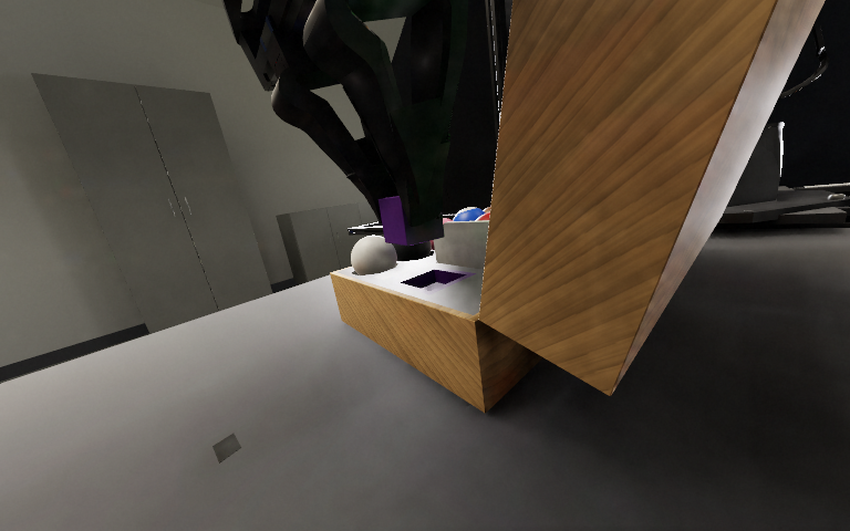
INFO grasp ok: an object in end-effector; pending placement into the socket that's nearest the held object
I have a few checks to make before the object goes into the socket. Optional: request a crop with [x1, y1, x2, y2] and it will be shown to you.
[350, 190, 510, 350]
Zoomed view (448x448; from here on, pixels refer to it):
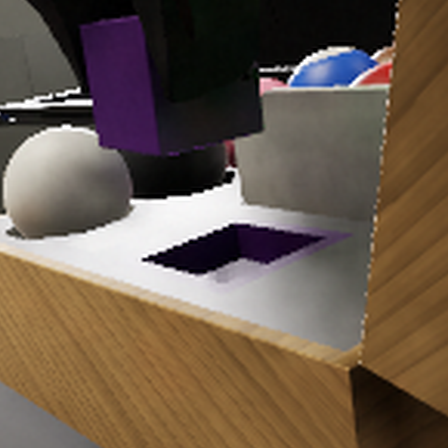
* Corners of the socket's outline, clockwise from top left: (137, 259), (236, 221), (327, 238), (223, 283)
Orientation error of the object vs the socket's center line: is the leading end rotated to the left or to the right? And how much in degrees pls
Left, 2°
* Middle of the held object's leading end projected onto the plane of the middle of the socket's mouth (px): (198, 252)
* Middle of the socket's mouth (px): (230, 249)
